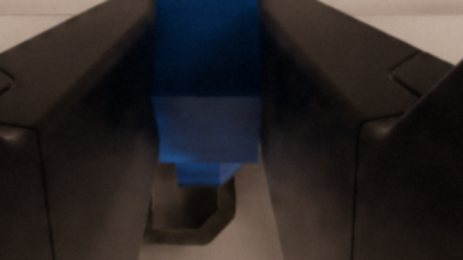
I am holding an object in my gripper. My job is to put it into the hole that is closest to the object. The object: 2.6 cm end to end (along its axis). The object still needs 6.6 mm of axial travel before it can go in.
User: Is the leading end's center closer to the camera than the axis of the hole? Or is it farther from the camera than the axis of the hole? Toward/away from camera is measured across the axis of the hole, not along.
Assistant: farther
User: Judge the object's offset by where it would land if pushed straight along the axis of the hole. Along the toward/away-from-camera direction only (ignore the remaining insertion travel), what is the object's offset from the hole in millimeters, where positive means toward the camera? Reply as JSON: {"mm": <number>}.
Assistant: {"mm": -3.3}
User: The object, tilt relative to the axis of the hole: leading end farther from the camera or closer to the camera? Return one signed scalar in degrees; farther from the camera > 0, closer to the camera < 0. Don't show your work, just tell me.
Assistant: -9
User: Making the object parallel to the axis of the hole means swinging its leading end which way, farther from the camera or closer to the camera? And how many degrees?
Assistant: 9° farther
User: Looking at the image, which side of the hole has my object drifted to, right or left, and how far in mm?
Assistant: Right, 3.2 mm
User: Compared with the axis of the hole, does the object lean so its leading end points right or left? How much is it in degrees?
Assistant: 5° right
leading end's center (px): (212, 129)
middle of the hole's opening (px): (186, 165)
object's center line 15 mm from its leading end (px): (209, 69)
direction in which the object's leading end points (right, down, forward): [0.05, 0.57, 0.82]
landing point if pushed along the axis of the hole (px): (210, 145)
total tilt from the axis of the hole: 11°
